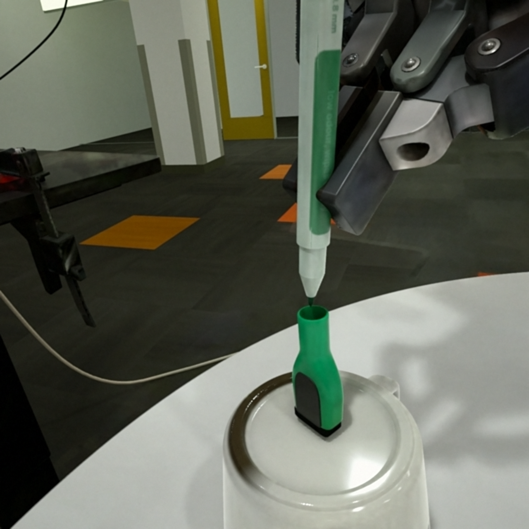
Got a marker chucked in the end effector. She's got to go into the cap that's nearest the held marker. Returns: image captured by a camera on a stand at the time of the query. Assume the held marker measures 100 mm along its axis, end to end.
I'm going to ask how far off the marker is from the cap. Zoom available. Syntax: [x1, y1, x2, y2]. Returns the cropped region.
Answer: [250, 210, 380, 340]
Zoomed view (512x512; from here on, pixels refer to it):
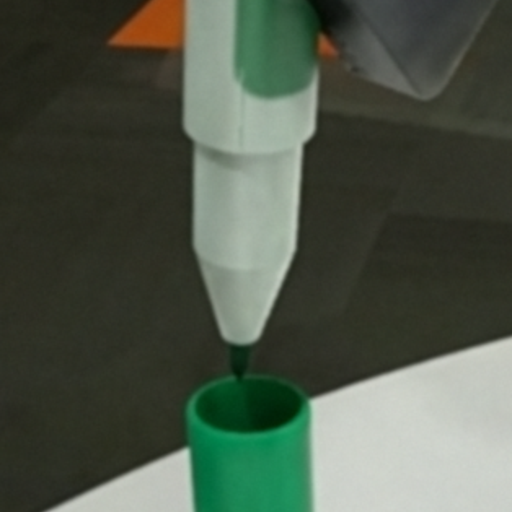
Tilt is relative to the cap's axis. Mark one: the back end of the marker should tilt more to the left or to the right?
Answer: left
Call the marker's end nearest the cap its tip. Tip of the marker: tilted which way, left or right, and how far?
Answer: 4° to the left
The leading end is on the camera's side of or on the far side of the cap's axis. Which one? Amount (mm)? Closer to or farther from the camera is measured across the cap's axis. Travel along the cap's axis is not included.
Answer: Far side, 1 mm
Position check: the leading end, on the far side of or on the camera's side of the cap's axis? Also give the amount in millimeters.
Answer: Far side, 1 mm
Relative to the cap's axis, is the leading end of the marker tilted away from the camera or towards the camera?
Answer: Away
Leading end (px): (238, 383)
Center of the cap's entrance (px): (248, 405)
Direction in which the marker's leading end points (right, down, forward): [0.02, 0.87, 0.49]
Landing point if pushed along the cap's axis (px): (239, 402)
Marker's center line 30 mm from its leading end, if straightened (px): (220, 55)
